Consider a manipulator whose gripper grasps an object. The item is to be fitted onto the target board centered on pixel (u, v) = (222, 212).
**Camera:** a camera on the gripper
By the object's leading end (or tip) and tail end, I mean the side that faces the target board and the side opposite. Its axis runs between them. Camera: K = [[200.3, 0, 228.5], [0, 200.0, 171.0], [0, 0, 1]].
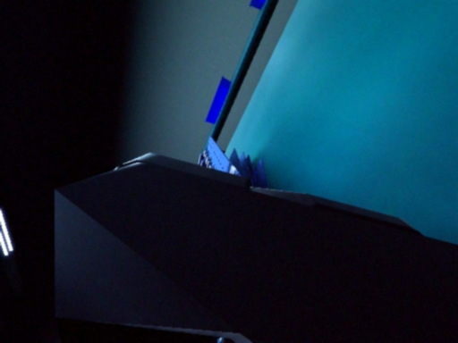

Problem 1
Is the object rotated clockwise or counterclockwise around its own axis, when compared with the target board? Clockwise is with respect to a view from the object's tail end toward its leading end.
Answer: Counterclockwise
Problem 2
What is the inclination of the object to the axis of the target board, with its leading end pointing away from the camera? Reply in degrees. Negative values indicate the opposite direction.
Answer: 1
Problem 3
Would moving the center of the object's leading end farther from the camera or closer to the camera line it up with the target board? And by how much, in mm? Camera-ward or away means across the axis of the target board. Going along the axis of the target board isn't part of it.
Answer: Unclear from this view: somewhere between 3 mm farther and 23 mm farther. A closer look or another angle would help.
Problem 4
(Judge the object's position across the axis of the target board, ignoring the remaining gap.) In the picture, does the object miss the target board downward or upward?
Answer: It misses upward in the picture.
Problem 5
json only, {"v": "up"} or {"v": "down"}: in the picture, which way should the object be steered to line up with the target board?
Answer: {"v": "down"}
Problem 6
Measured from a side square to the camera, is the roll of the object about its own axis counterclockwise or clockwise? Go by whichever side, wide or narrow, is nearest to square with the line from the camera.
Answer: Clockwise
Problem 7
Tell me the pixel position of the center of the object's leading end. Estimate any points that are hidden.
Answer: [208, 197]
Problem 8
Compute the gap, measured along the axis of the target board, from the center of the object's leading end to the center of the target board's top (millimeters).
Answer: 20
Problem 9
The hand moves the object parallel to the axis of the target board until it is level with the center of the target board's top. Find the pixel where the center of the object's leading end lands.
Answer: [226, 203]
